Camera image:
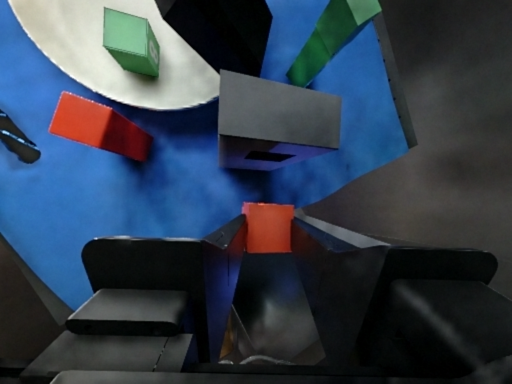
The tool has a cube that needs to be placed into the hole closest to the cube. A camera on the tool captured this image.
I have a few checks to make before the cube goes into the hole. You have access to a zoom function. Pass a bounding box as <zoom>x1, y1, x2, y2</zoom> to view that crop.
<zoom>180, 120, 310, 250</zoom>
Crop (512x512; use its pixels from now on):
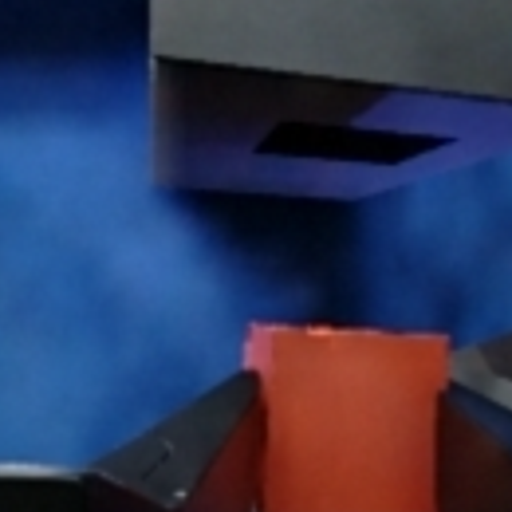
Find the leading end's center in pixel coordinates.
(340, 329)
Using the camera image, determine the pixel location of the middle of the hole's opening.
(346, 146)
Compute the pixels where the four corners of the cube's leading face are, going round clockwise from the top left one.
(248, 323), (388, 331), (450, 337), (273, 327)
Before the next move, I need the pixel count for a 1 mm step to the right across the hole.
5.5
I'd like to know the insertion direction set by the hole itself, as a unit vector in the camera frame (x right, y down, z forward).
[0.04, -1.00, -0.03]
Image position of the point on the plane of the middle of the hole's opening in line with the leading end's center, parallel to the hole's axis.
(347, 146)
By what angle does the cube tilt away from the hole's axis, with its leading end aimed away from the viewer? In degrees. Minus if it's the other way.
5
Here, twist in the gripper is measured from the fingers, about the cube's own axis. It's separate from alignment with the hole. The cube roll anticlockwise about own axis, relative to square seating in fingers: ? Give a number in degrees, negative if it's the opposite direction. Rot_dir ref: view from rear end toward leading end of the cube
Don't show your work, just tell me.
-12
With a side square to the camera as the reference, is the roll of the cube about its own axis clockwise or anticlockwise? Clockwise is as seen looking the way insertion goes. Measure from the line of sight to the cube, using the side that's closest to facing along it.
clockwise
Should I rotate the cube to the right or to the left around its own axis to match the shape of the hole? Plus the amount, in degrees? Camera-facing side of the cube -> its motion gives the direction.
right, 1°
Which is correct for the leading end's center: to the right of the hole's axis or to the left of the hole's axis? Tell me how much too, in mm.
right, 0.2 mm
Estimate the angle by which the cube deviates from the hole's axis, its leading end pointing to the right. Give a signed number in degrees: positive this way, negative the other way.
1
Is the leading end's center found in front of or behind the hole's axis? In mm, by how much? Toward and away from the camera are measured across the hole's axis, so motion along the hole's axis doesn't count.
Hard to tell from this view: somewhere between 6.0 mm in front and 9.0 mm behind. A closer look or another angle would help.
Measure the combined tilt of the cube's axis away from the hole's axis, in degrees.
5°
